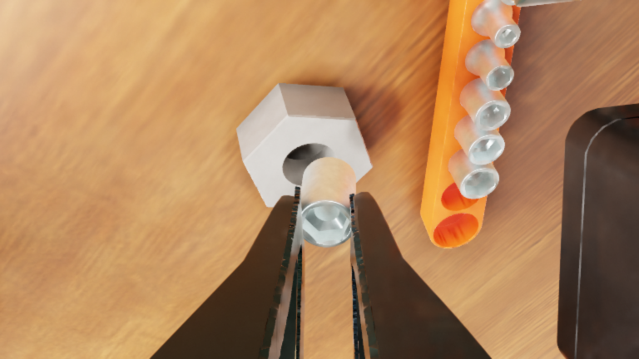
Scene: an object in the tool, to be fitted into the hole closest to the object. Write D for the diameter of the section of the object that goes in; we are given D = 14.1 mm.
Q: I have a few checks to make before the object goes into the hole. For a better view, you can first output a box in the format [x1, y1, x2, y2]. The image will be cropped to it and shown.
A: [180, 30, 470, 320]
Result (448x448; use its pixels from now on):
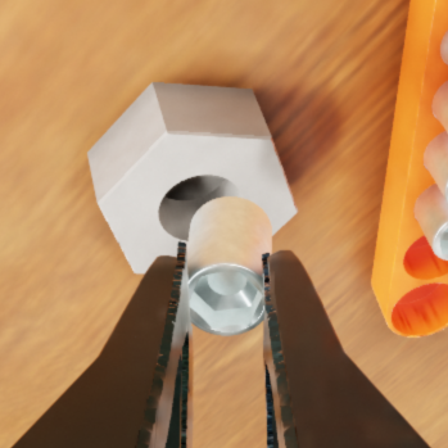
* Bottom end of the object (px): x=230, y=230
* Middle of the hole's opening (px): x=201, y=209
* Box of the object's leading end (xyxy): [189, 194, 271, 264]
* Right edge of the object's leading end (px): x=270, y=221
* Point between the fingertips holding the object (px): x=226, y=279
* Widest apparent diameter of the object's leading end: 82 px
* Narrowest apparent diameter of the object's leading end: 69 px
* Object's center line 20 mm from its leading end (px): x=227, y=299
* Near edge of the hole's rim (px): x=190, y=177
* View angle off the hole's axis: 42°
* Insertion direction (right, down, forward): [-0.20, -0.65, 0.73]
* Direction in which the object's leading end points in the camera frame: [0.04, -0.53, 0.84]
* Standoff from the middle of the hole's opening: 19 mm
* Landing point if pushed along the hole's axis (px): x=208, y=161

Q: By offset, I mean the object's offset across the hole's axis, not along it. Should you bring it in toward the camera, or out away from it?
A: Out away from it

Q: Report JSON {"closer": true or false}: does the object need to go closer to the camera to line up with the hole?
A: {"closer": false}

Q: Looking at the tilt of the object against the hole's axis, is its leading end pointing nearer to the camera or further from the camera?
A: Further

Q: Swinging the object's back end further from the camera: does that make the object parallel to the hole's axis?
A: Yes

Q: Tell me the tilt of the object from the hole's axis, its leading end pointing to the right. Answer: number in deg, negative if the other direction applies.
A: 11

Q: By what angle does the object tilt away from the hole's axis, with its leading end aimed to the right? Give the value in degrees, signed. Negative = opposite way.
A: 11
